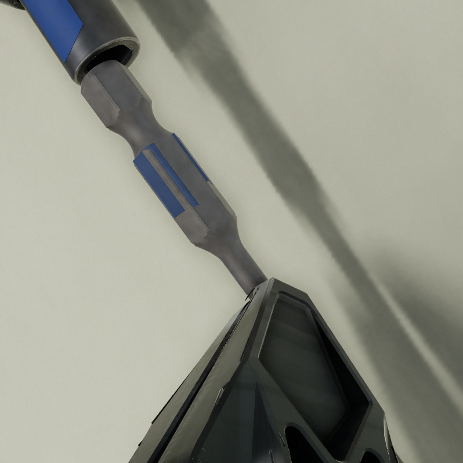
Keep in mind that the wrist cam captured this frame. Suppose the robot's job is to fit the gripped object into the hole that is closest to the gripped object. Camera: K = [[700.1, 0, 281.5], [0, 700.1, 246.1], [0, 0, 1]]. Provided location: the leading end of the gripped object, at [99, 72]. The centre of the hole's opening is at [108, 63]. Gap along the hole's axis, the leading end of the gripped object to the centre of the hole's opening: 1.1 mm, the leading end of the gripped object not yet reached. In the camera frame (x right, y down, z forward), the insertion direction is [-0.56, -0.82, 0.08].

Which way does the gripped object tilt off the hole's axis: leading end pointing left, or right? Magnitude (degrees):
2° left
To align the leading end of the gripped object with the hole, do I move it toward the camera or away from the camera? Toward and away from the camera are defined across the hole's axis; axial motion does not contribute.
Away
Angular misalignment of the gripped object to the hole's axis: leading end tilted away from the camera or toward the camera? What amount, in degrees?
3° toward
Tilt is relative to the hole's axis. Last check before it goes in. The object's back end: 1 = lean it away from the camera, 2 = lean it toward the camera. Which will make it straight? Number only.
2
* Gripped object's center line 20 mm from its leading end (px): [190, 196]
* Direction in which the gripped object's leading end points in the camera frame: [-0.60, -0.80, 0.02]
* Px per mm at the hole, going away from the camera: 3.3
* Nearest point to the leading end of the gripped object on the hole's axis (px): [113, 69]
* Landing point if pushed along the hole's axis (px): [94, 66]
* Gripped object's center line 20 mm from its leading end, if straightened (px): [183, 198]
